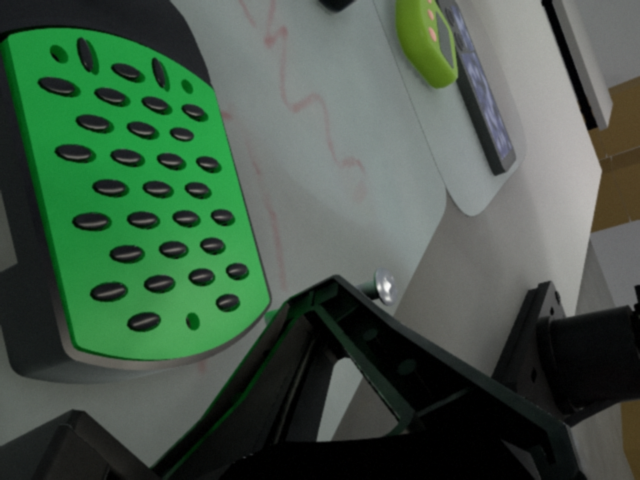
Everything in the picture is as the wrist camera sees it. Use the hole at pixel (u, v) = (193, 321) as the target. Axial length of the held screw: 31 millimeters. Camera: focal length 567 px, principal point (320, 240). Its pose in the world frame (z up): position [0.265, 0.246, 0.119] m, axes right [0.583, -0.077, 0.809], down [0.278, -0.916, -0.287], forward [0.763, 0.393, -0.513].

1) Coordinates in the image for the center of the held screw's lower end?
(269, 320)
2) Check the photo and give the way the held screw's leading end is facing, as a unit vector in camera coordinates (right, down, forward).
[-0.82, 0.29, 0.49]
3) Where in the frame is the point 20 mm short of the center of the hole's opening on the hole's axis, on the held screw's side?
(257, 301)
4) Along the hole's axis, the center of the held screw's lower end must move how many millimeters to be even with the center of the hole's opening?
18 mm
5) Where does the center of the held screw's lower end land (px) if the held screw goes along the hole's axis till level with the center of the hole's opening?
(211, 336)
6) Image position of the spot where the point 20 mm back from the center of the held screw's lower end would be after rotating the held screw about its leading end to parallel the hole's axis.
(344, 299)
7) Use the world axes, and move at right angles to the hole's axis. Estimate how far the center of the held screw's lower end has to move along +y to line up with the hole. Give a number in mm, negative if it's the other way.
3
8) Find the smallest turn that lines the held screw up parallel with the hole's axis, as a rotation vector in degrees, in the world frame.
[1, -1, 0]
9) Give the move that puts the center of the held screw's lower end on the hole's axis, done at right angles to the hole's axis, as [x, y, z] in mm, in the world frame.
[-5.8, 2.7, 0.0]
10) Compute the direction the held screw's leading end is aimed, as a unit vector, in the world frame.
[-0.02, -0.01, -1.00]
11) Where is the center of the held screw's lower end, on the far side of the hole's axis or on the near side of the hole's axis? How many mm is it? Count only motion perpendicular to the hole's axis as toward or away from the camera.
4 mm to the far side
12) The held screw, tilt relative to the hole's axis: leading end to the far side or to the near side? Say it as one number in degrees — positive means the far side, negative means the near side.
-2
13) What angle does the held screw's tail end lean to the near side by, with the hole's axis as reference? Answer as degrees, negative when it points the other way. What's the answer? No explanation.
-2
